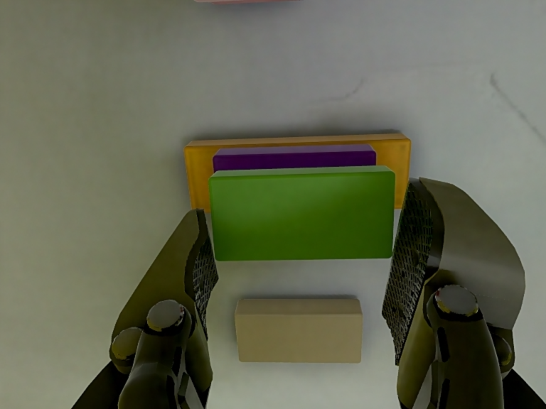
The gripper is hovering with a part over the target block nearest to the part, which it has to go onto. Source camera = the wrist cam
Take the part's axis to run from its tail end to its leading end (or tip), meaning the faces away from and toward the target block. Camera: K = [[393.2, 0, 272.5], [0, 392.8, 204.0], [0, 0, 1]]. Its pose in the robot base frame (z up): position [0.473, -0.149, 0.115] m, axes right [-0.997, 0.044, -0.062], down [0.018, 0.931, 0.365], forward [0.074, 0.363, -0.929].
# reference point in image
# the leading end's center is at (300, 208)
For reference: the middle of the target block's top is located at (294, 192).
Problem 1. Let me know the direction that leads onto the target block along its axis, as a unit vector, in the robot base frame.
[0.00, 0.00, -1.00]
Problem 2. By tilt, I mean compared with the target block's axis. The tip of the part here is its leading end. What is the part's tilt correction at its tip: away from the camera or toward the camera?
The tip needs 6° toward the camera.
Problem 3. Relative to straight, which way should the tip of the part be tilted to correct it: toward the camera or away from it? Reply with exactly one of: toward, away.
toward
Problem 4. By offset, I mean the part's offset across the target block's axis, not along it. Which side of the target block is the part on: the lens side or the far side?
the far side
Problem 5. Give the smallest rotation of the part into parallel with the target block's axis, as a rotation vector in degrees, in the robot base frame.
[-6, 1, 0]
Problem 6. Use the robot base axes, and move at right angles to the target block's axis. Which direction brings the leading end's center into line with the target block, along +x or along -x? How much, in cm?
+x, 0.2 cm
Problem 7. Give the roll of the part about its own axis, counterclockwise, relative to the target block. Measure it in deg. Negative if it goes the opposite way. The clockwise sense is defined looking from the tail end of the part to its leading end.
0
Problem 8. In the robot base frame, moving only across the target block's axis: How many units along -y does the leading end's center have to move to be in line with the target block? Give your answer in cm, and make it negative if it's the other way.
+0.3
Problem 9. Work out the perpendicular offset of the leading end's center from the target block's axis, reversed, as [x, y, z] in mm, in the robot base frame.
[2.5, -3.3, 0.0]
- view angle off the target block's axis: 20°
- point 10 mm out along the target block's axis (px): (293, 201)
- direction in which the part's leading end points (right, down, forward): [0.06, -0.26, 0.96]
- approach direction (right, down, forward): [0.06, -0.37, 0.93]
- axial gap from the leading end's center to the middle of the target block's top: 0.8 cm
